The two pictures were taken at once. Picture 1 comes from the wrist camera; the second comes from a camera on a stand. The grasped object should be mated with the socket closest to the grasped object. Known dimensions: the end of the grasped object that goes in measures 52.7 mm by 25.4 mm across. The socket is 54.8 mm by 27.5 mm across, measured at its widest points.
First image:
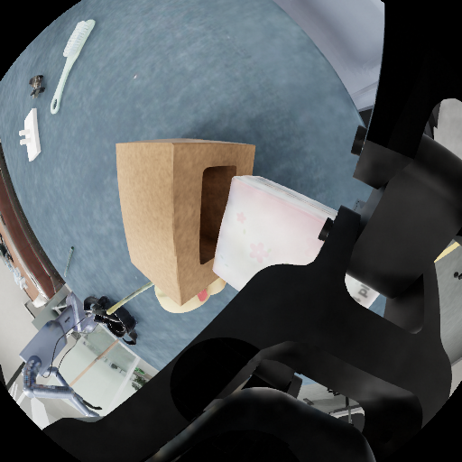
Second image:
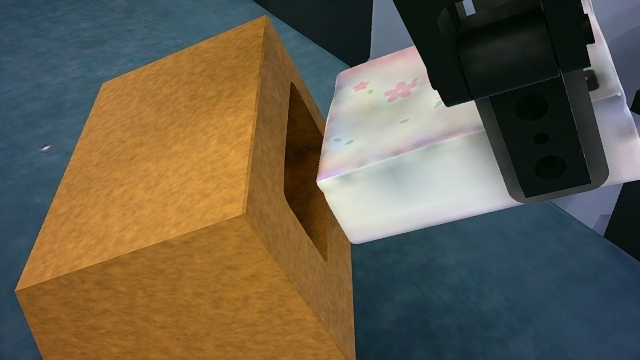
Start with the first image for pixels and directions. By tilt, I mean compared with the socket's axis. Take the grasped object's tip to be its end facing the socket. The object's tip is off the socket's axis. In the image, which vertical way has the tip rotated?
Up
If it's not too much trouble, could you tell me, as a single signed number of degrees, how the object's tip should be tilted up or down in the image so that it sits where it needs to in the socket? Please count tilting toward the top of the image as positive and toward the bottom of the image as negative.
-7°
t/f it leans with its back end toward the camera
false
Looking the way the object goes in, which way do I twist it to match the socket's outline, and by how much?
Counterclockwise, 3°
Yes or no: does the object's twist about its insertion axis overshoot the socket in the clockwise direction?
Yes
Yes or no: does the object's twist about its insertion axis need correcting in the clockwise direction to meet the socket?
No
